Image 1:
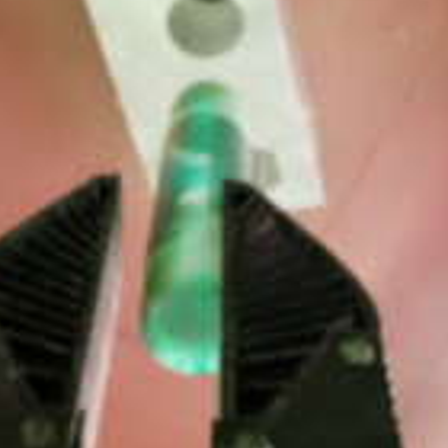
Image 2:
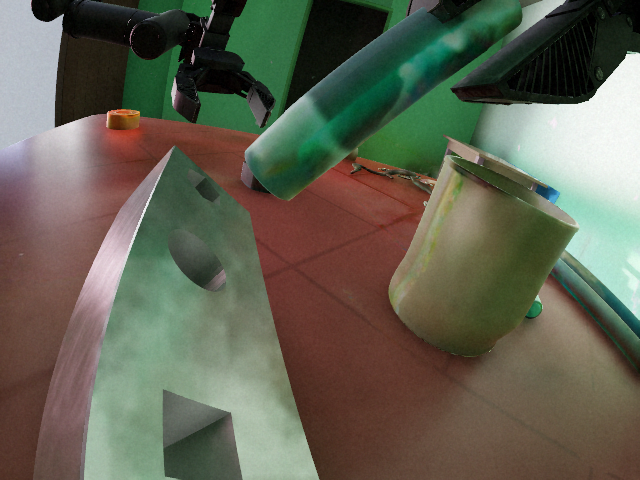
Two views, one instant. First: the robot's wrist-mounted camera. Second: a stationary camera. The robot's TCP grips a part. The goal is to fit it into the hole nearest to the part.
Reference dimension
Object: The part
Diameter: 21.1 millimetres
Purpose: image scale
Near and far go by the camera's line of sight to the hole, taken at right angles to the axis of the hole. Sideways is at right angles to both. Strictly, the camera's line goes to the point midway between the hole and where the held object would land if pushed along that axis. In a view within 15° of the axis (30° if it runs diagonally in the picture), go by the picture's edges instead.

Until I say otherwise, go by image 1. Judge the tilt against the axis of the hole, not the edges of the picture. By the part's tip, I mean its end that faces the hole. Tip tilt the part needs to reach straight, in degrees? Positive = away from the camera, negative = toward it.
-7.6°
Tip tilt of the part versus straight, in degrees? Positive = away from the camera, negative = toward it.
+7.6°
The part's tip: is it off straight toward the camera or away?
Away, by 7.6°.
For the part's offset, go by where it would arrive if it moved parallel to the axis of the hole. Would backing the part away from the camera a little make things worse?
Yes
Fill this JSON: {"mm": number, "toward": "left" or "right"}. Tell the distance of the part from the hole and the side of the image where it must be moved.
{"mm": 4, "toward": "left"}
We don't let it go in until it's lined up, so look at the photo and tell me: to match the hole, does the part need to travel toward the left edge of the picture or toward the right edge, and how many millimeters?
Toward the left edge, 4 mm
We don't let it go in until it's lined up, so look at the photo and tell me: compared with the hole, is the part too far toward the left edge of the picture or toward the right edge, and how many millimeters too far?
Toward the right edge, 4 mm
